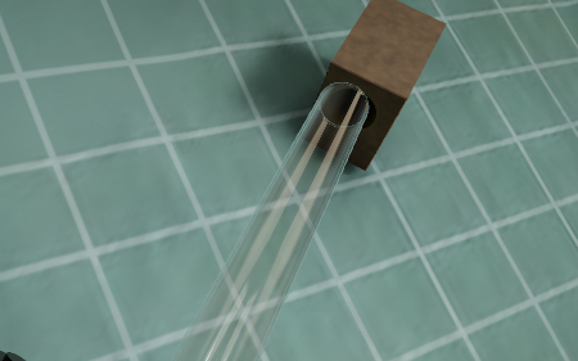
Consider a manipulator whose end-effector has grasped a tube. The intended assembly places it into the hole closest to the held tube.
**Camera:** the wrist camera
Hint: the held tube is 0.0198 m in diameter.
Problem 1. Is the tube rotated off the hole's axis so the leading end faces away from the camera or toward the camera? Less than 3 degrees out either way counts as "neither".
Away

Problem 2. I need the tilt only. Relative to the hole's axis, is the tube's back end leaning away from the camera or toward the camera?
Toward

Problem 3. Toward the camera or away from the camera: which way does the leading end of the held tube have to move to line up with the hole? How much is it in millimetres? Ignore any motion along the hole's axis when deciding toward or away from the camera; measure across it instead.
Away, 13.1 mm

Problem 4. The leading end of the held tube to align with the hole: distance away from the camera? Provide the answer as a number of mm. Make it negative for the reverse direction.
13.1

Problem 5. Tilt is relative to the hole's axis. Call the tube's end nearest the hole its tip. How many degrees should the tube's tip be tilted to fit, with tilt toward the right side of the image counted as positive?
2°

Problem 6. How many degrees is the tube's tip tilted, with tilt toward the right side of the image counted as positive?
-2°
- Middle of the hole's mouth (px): [352, 109]
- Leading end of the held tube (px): [343, 105]
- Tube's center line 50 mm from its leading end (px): [309, 174]
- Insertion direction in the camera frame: [0.46, -0.72, 0.52]
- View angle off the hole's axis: 43 degrees
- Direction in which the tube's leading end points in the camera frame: [0.37, -0.61, 0.70]
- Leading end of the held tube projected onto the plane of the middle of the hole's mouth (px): [356, 83]
